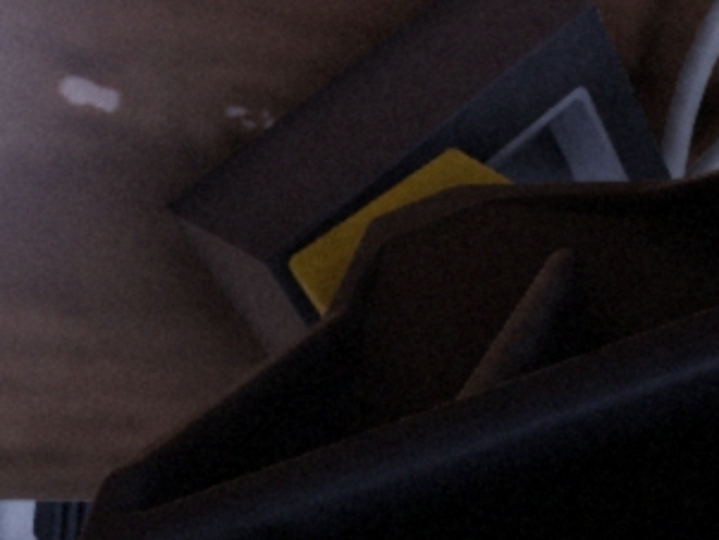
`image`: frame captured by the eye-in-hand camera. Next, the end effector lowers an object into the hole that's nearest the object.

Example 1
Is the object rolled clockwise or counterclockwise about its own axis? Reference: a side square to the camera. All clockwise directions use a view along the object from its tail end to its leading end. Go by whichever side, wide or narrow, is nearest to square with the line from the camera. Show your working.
Across its leading end, its midline runs from (334, 336) to (496, 223)
Square to the camera, that would run from (351, 354) to (481, 203)
So it's rolled about 16° clockwise
=> clockwise
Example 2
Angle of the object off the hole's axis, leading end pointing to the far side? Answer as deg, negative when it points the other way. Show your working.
Leading end at (416, 279)
10 mm back along its center line: (446, 306)
If it were straight, that would be at (457, 298)
The difference has a component of 6.6 px to the near side
At about 6.91 px/mm, that's 6.6 / 6.91 = 1.0 mm
Its tail end leans asin(1.0 / 10) = 6° that way, so its leading end points to the far side
=> 6
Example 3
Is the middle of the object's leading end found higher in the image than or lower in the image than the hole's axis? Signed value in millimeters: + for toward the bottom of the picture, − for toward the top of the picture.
12.1
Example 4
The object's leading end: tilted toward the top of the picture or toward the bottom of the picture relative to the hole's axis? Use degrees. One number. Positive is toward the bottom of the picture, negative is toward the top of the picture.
-7
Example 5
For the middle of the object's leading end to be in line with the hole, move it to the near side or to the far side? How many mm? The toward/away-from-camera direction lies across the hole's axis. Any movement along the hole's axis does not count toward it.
20.7 mm to the far side
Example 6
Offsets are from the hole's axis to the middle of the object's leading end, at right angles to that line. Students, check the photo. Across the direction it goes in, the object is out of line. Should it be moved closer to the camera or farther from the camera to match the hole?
Farther
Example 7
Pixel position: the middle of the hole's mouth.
(549, 232)
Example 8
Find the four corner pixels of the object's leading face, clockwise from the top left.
(283, 259), (452, 142), (536, 297), (381, 408)
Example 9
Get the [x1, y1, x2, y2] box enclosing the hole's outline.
[433, 95, 652, 365]
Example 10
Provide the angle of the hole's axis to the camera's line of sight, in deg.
38
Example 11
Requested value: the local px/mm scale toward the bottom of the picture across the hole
7.3
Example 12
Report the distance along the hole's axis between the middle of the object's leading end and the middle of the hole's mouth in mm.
5.2 mm
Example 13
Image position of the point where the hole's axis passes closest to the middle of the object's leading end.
(571, 240)
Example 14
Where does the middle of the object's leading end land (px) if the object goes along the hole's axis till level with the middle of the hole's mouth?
(396, 270)
